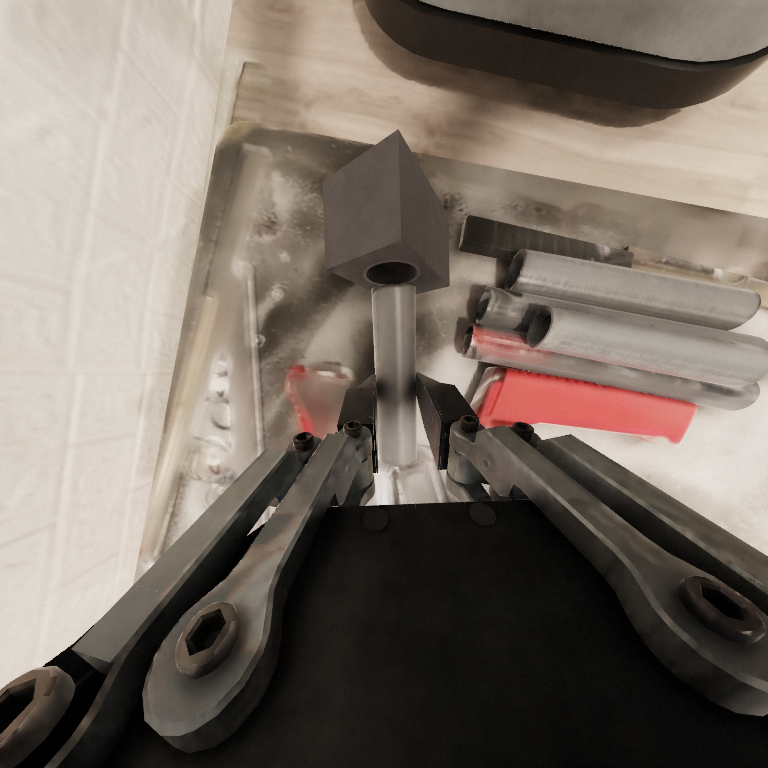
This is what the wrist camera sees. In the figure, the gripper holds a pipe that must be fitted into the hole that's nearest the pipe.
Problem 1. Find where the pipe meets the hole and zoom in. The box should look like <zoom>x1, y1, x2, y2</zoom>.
<zoom>300, 240, 580, 520</zoom>
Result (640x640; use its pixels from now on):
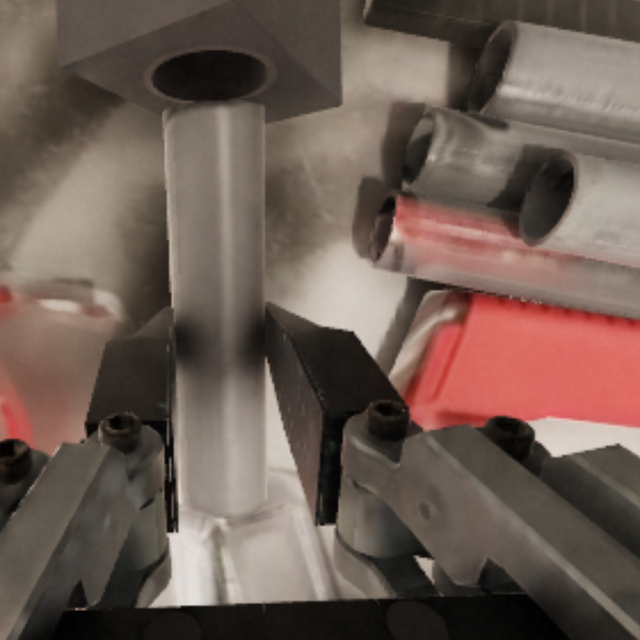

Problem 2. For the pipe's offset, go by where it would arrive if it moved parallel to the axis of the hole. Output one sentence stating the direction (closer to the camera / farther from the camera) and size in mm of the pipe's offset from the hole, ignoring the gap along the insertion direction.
The pipe is 1.9 mm closer to the camera.

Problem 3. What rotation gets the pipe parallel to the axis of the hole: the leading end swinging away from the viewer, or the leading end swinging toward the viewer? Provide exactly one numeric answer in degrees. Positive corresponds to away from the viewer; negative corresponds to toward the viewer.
11

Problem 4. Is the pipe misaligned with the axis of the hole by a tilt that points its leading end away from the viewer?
no

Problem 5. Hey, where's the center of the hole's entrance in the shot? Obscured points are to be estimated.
[209, 78]

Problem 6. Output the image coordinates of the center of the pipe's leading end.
[213, 110]

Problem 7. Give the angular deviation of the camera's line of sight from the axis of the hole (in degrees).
67

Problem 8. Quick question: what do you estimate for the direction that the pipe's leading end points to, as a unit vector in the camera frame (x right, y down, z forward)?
[-0.04, -0.98, -0.21]

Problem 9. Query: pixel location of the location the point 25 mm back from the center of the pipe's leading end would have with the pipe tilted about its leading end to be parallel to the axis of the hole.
[216, 226]

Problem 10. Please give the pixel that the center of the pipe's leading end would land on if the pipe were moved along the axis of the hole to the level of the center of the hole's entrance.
[212, 75]
